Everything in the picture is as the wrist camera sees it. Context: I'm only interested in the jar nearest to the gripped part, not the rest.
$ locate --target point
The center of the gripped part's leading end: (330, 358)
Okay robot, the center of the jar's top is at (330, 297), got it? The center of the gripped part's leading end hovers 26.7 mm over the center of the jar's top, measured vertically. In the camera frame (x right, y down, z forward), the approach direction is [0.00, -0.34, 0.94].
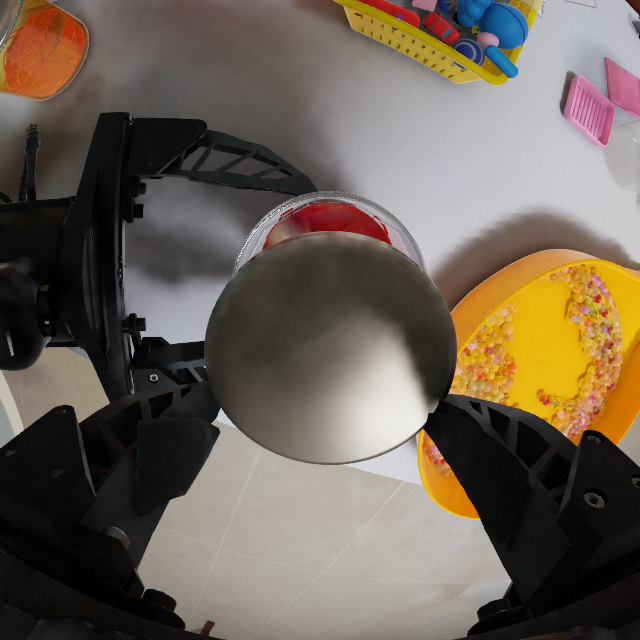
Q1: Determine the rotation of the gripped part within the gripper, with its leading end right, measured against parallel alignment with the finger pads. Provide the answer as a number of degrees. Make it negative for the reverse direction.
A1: 0
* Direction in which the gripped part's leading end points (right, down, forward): [0.03, -0.34, 0.94]
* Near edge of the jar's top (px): (322, 193)
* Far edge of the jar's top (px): (336, 385)

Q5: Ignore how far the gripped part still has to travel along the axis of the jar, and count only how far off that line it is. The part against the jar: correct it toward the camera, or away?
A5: toward the camera
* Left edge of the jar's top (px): (230, 305)

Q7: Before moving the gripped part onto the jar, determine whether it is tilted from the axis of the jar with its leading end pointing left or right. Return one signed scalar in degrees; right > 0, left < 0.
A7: +1
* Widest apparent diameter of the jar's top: 200 px
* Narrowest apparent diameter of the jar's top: 191 px
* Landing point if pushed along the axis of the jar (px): (329, 329)
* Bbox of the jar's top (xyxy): [230, 193, 429, 385]
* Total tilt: 1°
